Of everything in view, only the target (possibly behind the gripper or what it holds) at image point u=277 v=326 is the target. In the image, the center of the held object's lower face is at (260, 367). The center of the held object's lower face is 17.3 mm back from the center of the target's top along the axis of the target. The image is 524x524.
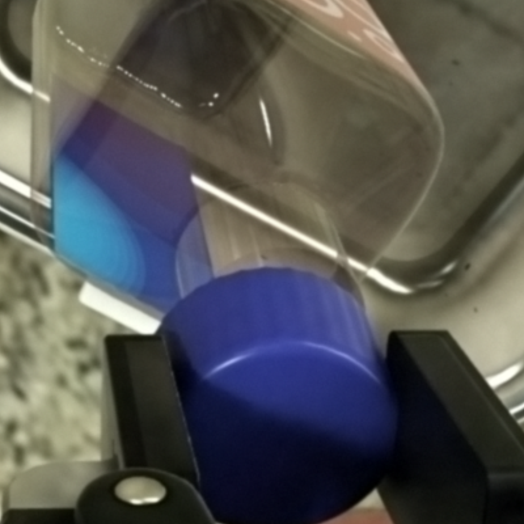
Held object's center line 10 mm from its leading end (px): (272, 412)
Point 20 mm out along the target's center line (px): (300, 404)
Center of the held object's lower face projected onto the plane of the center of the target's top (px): (244, 302)
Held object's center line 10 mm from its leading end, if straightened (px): (271, 410)
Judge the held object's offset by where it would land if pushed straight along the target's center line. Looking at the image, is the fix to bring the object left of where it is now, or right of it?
The fix is to bring it right.
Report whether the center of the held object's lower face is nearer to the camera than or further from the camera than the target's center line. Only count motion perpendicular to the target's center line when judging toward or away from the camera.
Nearer
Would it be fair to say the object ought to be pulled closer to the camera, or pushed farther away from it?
pushed
